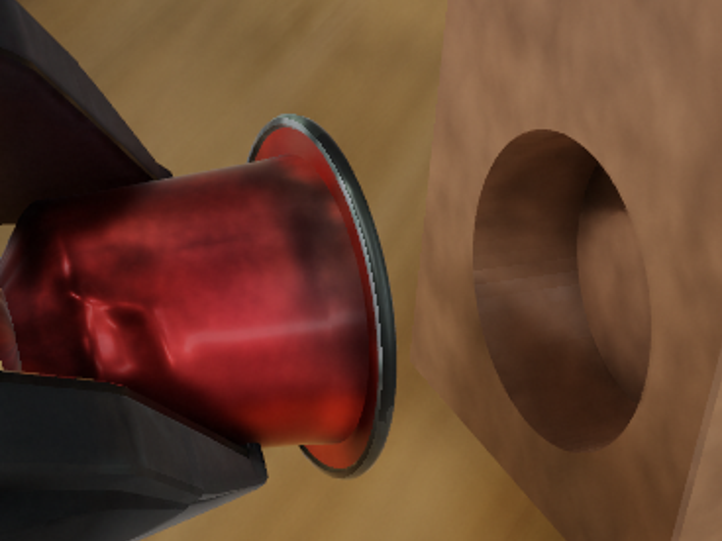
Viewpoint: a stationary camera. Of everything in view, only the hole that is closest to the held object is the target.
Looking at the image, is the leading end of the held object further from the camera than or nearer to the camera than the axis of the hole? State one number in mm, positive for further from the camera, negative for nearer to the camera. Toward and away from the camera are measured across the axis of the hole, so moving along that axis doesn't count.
-2.7

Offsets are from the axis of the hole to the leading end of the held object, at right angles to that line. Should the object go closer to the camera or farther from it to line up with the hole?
Farther

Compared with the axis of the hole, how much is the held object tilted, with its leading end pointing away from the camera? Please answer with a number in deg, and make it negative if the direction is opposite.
-1

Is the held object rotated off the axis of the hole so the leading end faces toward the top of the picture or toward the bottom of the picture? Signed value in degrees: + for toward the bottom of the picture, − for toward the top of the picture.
0

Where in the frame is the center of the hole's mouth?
(553, 294)

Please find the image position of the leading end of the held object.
(320, 299)

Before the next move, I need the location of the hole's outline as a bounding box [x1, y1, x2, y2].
[472, 130, 651, 453]

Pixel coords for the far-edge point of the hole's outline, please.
(476, 304)

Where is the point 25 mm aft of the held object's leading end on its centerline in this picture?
(39, 337)

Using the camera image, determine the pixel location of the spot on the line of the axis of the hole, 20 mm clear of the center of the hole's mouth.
(395, 318)

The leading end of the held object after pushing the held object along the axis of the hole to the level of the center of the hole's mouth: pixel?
(561, 266)

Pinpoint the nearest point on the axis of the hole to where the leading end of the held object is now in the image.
(316, 331)
